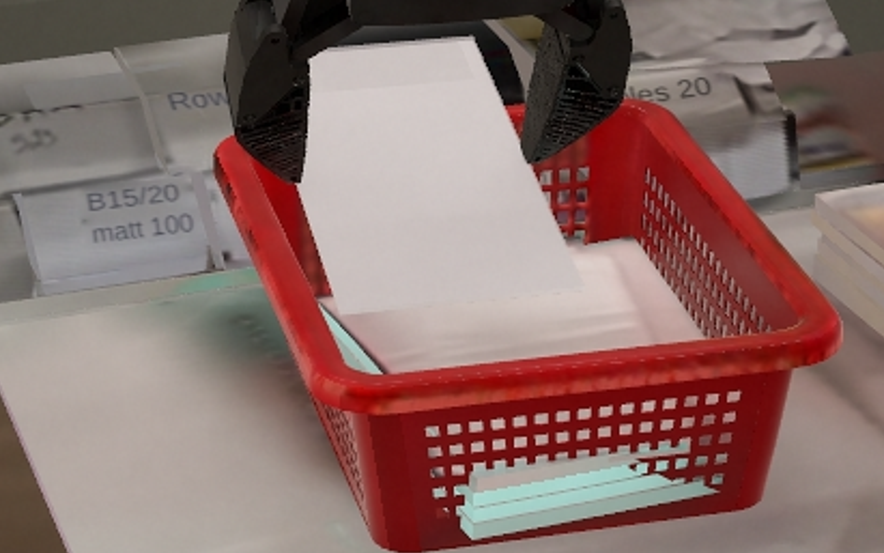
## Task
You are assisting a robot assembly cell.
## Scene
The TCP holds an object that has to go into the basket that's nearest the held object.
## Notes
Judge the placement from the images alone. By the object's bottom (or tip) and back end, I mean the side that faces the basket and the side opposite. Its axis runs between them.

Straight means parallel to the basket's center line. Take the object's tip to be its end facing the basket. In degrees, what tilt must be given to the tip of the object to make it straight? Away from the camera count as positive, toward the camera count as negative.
-11°
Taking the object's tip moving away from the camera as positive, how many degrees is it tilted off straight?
11°
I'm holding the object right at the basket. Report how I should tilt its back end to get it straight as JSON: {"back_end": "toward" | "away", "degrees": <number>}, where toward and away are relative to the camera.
{"back_end": "away", "degrees": 11}
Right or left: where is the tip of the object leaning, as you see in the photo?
left
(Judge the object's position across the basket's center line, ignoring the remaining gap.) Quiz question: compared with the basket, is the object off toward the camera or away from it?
Away from it
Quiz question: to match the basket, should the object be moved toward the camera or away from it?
Toward it
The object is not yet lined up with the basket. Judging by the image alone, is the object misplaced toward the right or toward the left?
Toward the left
